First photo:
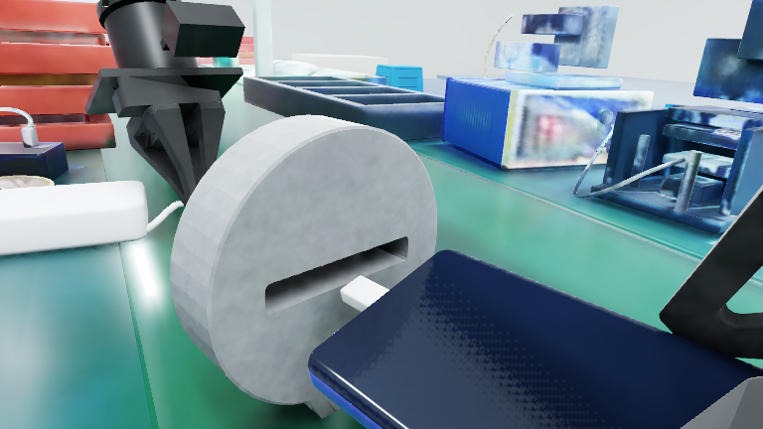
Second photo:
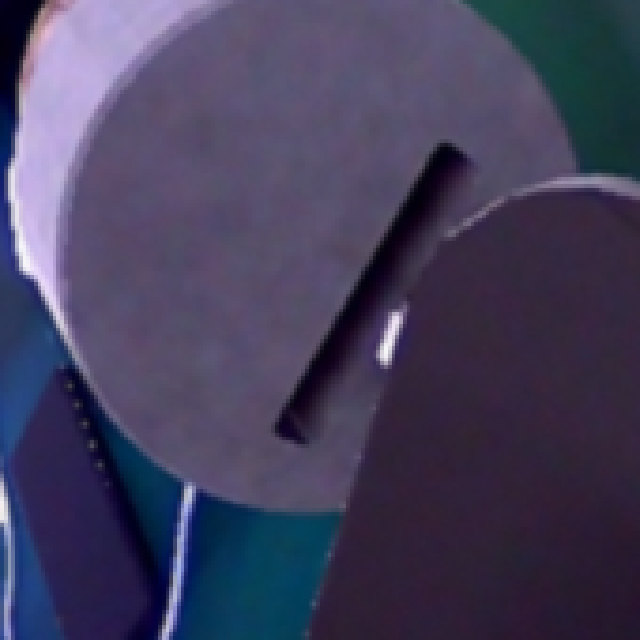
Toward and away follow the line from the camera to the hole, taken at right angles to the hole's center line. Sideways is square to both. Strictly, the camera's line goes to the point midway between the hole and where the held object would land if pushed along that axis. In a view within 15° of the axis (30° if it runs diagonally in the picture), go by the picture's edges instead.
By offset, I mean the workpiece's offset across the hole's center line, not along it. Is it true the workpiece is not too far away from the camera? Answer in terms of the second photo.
No

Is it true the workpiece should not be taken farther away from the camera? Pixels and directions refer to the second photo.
Yes

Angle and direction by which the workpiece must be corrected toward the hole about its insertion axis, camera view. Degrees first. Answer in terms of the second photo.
15° clockwise
